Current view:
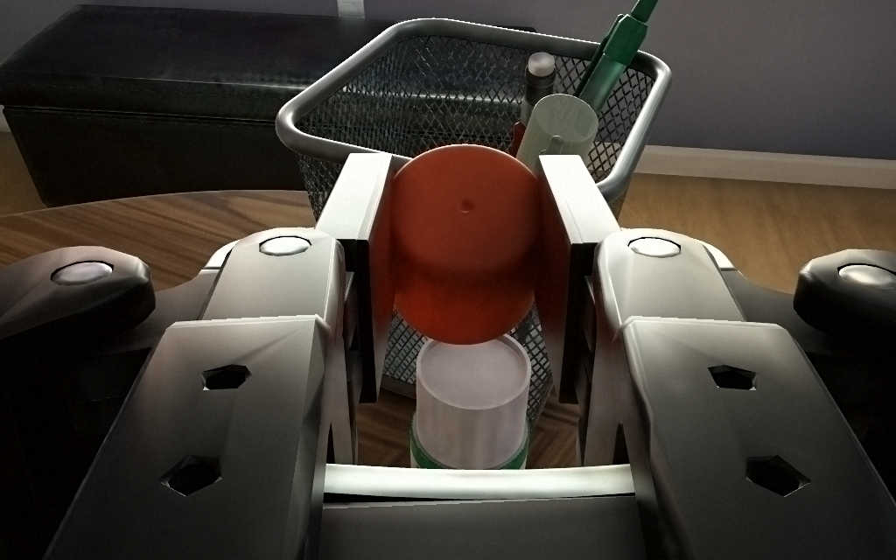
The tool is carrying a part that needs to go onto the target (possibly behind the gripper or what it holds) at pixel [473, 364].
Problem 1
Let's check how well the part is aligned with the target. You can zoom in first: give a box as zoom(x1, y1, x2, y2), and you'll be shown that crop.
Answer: zoom(210, 70, 680, 540)
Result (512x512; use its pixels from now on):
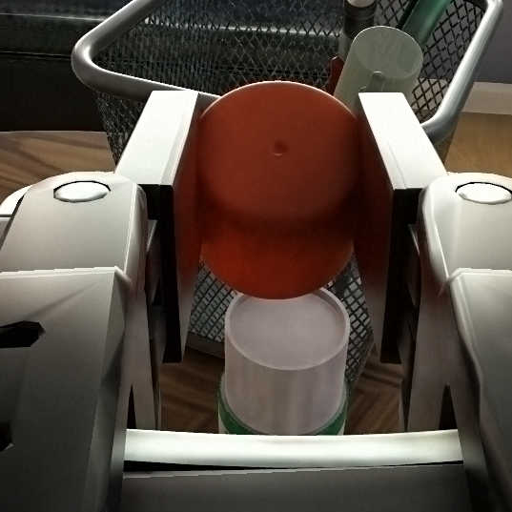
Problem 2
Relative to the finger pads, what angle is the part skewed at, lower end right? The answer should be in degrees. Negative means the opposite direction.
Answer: -1
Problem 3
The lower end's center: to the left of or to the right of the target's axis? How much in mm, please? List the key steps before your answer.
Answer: Lower end at (275, 226), target at (287, 321)
Gap along the axis ≈ 25.8 mm
Pushed straight on, it lands at (270, 335)
Its miss has a component of 16.1 px left
Scale that way ≈ 5.45 px/mm
Offset = 16.1 / 5.45 = 3.0 mm
=> 3.0 mm left
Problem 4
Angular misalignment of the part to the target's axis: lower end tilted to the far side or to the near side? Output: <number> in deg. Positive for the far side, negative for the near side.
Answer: 20
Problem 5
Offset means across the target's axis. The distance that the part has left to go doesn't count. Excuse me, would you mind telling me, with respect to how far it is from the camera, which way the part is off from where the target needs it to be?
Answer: Too near the camera
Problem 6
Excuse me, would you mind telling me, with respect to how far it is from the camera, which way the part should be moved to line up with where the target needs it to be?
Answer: Farther from the camera
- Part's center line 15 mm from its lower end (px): (277, 174)
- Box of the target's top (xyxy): [224, 277, 350, 370]
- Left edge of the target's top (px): (224, 317)
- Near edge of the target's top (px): (285, 370)
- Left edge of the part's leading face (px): (194, 222)
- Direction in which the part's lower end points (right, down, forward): [-0.01, 0.50, 0.87]
